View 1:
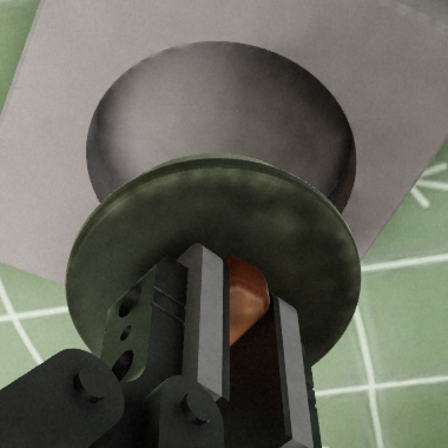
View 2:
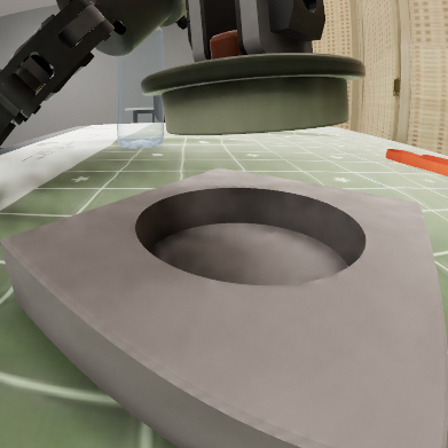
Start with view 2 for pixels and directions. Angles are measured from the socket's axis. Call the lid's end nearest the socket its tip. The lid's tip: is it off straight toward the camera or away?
Away, by 2°.
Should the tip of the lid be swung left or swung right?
It should be swung left.
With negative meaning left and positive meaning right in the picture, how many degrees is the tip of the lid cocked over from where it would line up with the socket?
6°
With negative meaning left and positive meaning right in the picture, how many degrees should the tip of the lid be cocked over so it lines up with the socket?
-6°
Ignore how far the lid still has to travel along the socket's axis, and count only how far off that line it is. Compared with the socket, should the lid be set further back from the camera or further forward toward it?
Further forward
